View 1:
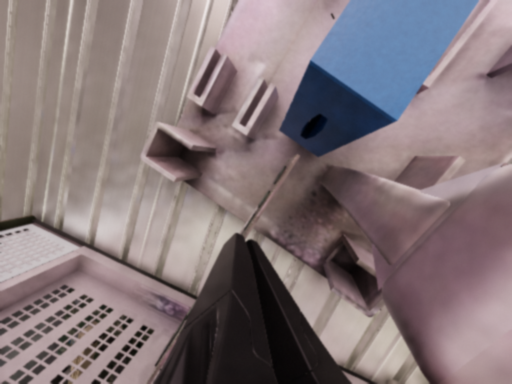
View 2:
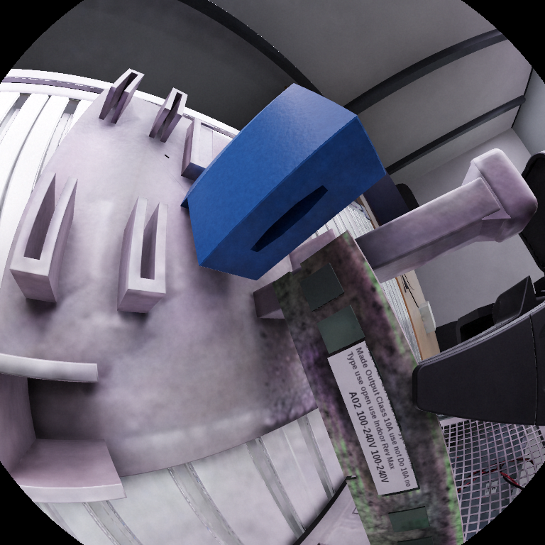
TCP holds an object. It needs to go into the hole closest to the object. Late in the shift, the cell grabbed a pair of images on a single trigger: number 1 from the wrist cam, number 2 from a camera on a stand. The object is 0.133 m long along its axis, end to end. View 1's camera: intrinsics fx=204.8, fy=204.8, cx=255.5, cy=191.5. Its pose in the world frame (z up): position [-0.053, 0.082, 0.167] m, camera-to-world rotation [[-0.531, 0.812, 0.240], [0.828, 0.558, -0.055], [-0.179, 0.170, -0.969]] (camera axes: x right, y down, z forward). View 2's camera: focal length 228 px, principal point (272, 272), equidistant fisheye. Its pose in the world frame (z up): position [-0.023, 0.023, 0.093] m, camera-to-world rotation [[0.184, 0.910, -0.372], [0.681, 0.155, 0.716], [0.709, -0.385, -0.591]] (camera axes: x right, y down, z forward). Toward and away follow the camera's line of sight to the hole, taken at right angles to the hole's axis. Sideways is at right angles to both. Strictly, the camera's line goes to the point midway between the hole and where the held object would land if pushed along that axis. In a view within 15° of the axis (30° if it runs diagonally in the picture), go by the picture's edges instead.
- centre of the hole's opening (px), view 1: (311, 128)
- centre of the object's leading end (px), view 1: (292, 158)
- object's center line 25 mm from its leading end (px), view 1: (265, 199)
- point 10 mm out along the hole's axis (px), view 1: (300, 145)
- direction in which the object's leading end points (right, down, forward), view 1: [0.54, -0.84, -0.07]
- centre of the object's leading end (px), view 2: (308, 258)
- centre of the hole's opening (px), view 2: (287, 220)
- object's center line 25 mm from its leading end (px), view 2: (341, 330)
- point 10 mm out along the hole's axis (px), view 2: (299, 240)
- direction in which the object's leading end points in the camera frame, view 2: [-0.31, -0.83, 0.46]
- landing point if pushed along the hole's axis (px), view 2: (287, 221)
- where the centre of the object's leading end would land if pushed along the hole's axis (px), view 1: (312, 129)

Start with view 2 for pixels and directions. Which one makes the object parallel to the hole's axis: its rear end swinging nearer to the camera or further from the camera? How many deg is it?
2° nearer

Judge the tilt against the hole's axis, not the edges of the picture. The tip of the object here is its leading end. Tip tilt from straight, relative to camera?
2° toward the camera.

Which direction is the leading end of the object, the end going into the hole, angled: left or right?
right

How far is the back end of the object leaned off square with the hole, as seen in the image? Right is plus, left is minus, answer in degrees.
-3°

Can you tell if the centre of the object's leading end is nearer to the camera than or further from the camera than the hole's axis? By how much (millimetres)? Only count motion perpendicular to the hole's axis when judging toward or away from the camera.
0.3 mm further
